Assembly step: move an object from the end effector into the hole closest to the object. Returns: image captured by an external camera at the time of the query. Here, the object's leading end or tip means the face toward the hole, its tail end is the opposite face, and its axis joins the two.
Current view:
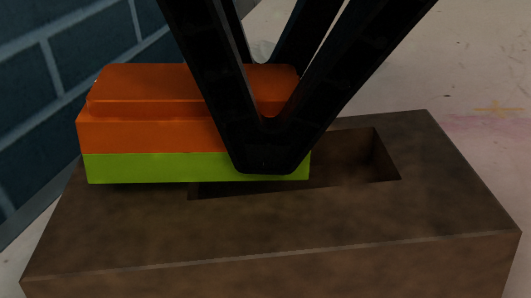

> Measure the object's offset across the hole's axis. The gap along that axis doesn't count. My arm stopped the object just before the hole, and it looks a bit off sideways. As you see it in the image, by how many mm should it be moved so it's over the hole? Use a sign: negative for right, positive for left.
-27 mm
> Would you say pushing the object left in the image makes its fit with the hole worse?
Yes
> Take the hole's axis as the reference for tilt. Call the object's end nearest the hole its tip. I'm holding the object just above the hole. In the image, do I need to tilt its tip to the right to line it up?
Yes
